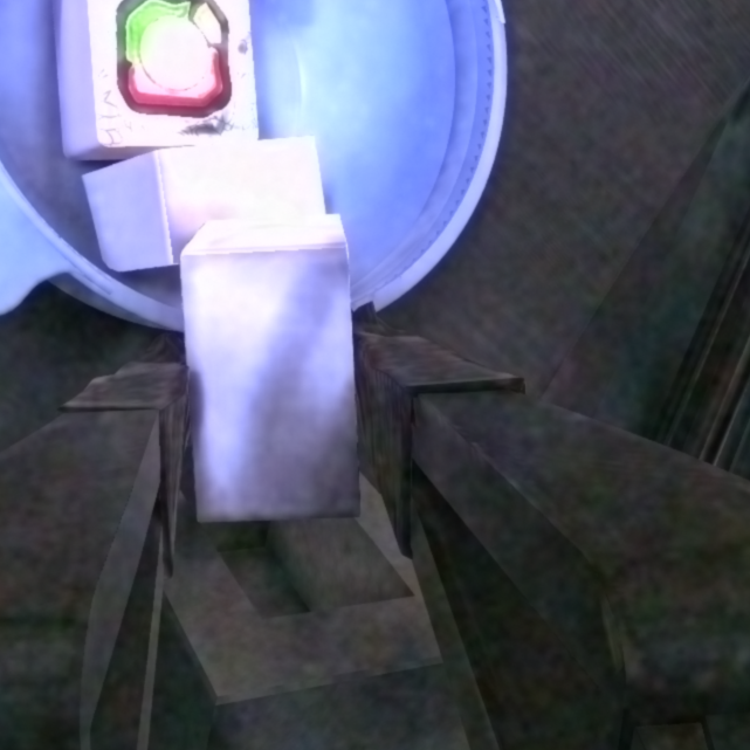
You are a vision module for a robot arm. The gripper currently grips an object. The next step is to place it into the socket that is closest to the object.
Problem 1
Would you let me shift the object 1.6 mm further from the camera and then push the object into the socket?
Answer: Not yet. That move goes the wrong way. Swing the object's back end 15 degrees to the right and 10 degrees nearer to the camera, pivoting on its leading end. Roll it 28 degrees anticlockwise, as seen from its back end. Shift the object 1.6 mm nearer to the camera. Then guide it straight in.

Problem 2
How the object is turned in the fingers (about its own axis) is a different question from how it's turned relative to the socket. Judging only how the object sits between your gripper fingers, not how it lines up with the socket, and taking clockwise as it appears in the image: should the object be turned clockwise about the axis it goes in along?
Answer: No

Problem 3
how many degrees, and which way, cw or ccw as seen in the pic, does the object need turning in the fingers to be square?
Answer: 6° ccw

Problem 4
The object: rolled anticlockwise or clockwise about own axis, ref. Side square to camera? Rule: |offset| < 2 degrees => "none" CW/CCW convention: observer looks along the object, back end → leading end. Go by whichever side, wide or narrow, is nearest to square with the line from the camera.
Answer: clockwise
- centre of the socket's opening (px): (276,516)
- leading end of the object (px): (282,473)
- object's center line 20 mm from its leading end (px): (274,343)
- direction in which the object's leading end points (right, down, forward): [0.06, 0.99, 0.12]
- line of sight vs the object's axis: 70 degrees
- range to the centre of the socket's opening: 16.5 cm
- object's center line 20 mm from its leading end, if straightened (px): (308,355)
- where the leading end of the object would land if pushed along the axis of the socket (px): (274,509)
